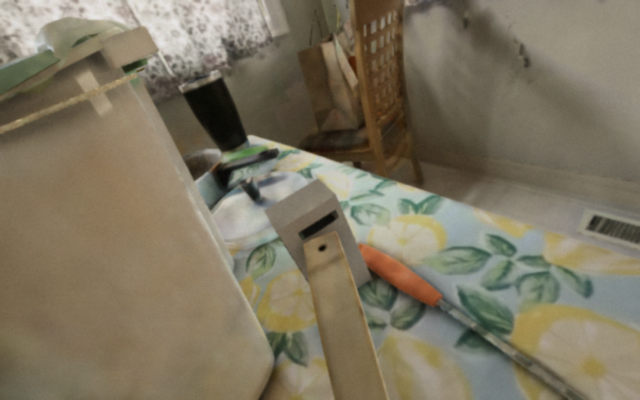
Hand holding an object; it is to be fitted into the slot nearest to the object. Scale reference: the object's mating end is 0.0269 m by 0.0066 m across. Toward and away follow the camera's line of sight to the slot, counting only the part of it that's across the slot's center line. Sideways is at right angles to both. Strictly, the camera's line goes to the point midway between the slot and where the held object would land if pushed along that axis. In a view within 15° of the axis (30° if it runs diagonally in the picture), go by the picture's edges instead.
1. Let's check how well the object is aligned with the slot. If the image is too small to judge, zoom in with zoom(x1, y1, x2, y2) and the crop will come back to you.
zoom(230, 180, 390, 340)
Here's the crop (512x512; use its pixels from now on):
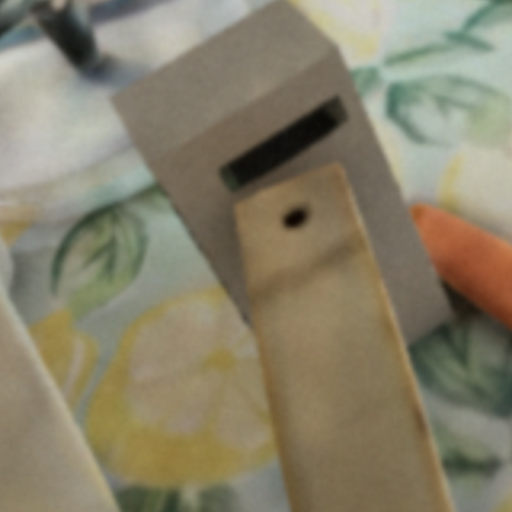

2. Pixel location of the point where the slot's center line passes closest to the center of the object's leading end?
[296, 158]

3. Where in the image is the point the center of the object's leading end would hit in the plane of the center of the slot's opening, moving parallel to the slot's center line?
[277, 174]

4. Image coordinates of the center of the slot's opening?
[285, 145]

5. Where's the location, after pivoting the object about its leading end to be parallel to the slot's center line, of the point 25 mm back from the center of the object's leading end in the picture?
[335, 251]

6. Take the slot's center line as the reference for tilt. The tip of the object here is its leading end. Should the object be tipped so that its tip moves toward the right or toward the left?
Its tip should move toward the left.

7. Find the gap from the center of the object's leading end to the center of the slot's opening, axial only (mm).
6.2 mm

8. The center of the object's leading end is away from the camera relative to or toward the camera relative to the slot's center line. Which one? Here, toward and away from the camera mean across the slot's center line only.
Away

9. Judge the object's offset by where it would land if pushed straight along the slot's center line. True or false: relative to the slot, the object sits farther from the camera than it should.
True

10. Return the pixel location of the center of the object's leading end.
[287, 188]

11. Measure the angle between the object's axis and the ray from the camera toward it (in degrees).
43°

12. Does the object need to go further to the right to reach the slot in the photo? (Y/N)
Y
